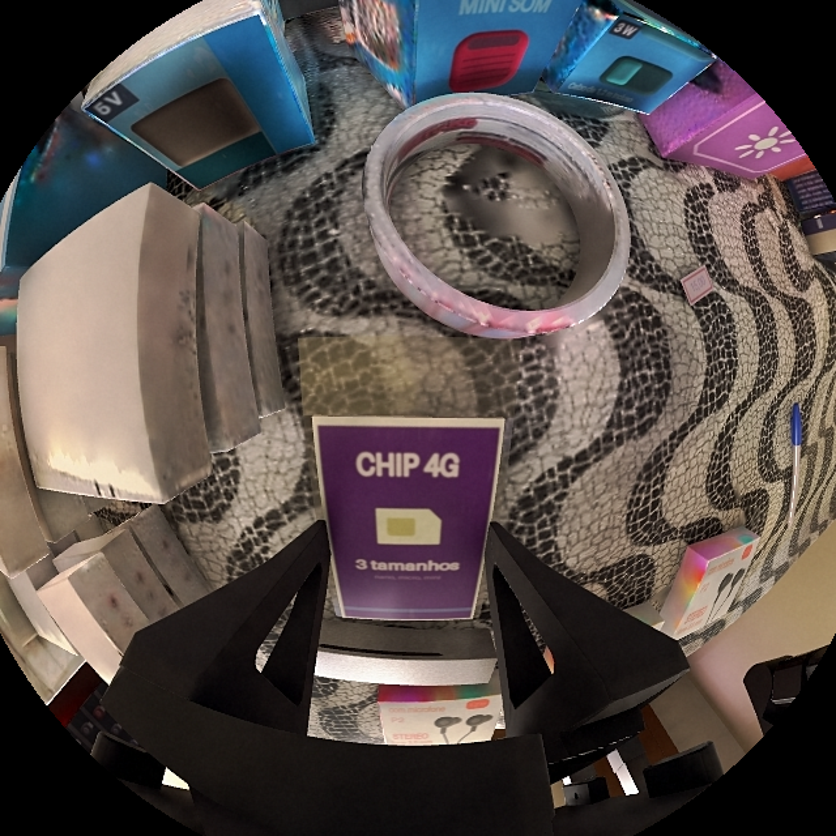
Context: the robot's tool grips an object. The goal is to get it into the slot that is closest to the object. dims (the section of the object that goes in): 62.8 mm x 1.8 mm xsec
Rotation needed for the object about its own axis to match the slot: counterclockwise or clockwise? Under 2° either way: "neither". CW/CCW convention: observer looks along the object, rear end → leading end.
neither

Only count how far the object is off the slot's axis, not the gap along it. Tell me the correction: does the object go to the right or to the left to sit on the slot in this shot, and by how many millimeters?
To the left, 12 millimeters

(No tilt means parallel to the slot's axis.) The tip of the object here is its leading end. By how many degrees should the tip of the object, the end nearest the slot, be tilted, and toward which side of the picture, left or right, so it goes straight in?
3.4° to the left

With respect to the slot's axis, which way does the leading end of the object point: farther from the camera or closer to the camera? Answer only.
farther

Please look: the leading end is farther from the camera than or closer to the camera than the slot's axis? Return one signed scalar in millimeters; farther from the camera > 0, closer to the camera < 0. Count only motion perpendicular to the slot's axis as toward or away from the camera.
-3
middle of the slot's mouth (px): (379, 652)
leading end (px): (407, 618)
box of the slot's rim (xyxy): [316, 644, 443, 656]
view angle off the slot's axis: 38.5°
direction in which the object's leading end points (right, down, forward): [-0.02, 0.95, 0.31]
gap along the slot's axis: 30 mm
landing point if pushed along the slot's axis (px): (404, 658)
